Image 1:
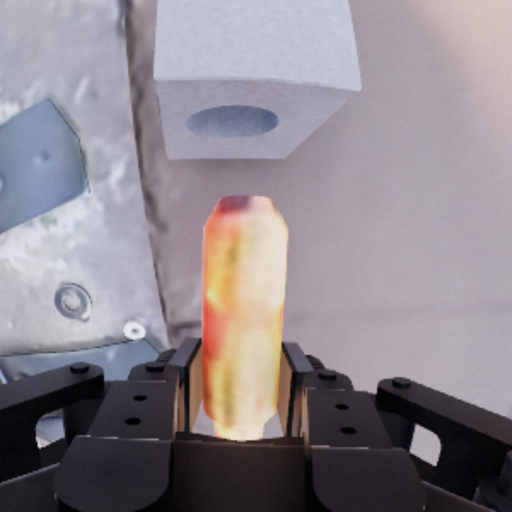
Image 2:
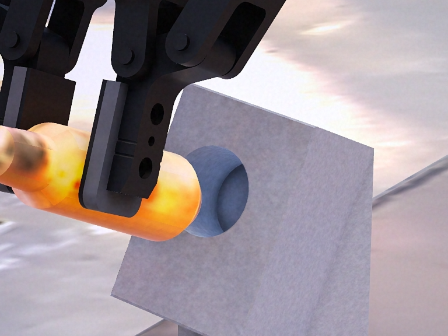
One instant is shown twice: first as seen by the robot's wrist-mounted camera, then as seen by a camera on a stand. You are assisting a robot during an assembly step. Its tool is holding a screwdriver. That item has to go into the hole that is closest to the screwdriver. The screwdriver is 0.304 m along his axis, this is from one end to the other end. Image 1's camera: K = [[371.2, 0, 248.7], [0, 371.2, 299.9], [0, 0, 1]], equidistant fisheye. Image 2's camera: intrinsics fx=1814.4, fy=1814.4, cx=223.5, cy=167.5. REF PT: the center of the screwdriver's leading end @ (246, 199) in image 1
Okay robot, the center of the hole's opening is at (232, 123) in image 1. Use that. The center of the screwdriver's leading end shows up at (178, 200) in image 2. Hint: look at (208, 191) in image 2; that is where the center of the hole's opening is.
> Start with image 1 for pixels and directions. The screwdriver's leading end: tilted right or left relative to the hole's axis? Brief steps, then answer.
Leading end at (246, 199)
50 mm back along its center line: (240, 348)
If it were straight, that would be at (252, 348)
The difference has a component of 11.5 px left
At about 2.94 px/mm, that's 11.5 / 2.94 = 3.9 mm
Its rear end leans asin(3.9 / 50) = 4° that way, so its leading end points right
So: right
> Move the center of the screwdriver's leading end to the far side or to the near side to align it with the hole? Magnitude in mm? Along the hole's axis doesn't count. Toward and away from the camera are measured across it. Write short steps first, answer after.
Image 1: leading end at (246, 199), hole at (232, 123)
Image 2: leading end at (178, 200), hole at (208, 191)
Let g be the gap along the axis, d the offset away from image 1's camera, and s the offset to the right in image 1
s ≈ 3.8 mm
In image 1 it looks 25.4 mm out along the axis: 0.94 g + 0.35 d - 0.01 s = 25.4
In image 2 it looks 5.5 mm across the axis (down is positive): 1.0 d - 0.06 s = 5.5
Solving: g = 24.9 mm, d = 5.7 mm
So: near side, 5.7 mm
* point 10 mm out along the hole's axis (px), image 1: (233, 152)
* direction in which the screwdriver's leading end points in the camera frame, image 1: [0.04, -0.99, -0.12]
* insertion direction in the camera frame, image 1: [-0.04, -0.99, -0.12]
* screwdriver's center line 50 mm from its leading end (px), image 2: (87, 178)
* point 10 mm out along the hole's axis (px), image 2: (194, 187)
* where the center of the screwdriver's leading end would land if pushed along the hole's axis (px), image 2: (214, 209)
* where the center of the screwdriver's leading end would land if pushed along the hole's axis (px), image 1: (244, 128)
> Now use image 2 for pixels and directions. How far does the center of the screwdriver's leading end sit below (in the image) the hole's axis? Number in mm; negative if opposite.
5.5
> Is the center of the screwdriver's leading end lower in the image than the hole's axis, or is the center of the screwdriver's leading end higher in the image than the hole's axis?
lower
